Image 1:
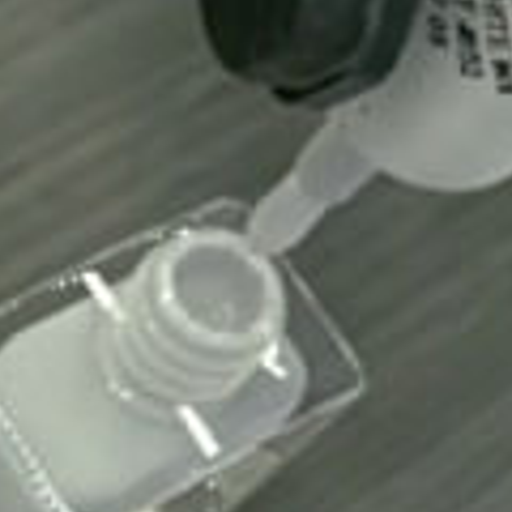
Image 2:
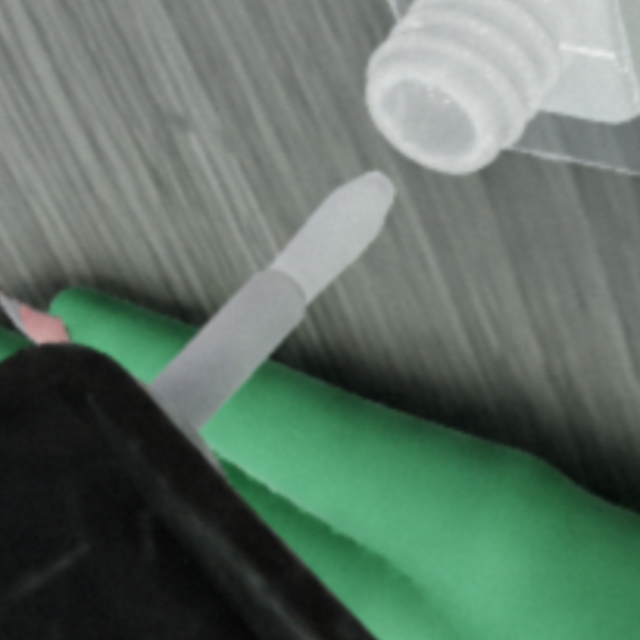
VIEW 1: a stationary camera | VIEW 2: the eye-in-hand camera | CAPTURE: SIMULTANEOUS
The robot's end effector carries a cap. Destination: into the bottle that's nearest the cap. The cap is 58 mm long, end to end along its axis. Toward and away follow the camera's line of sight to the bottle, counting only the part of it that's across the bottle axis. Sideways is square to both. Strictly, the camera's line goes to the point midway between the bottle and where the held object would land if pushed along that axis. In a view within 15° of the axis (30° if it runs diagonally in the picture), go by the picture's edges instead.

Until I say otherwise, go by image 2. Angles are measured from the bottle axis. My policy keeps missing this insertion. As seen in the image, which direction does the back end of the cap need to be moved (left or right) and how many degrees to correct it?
Right, 5.6 degrees
